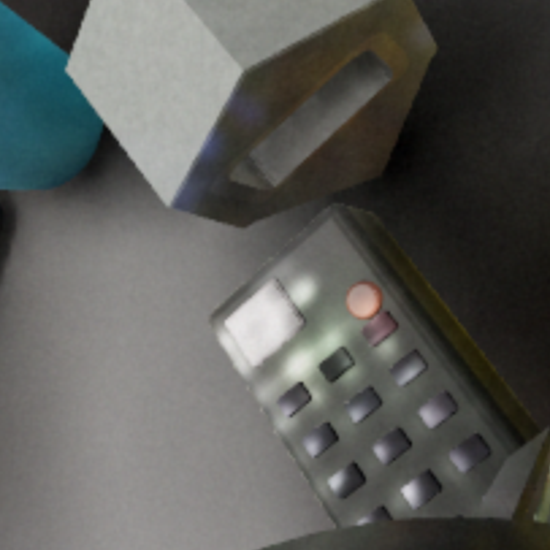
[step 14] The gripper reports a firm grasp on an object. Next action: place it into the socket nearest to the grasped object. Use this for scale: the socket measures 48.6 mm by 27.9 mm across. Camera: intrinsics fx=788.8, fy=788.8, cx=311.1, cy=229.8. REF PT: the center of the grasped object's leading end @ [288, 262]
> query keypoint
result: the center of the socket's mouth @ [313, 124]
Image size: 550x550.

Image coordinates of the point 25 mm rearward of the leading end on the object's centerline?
[344, 343]

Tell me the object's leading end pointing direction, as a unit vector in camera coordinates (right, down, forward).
[-0.54, -0.74, 0.40]

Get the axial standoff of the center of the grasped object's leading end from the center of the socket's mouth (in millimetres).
25

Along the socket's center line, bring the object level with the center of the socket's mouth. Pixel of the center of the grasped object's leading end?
[230, 188]

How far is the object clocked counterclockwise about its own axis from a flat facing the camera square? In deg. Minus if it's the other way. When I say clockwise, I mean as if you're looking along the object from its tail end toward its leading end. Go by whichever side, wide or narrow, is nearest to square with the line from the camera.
+19

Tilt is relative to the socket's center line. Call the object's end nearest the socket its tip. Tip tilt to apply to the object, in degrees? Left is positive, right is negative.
+3°

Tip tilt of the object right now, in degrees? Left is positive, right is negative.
-3°

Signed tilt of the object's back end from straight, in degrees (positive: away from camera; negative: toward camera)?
-6°

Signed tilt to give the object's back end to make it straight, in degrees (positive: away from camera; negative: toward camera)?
+6°

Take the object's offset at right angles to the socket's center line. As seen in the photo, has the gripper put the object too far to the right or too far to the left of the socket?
It has put it too far to the left.

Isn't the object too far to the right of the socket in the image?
No

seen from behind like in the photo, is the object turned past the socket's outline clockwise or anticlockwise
anticlockwise

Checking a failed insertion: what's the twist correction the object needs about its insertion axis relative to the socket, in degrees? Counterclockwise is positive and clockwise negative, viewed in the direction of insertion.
-5°
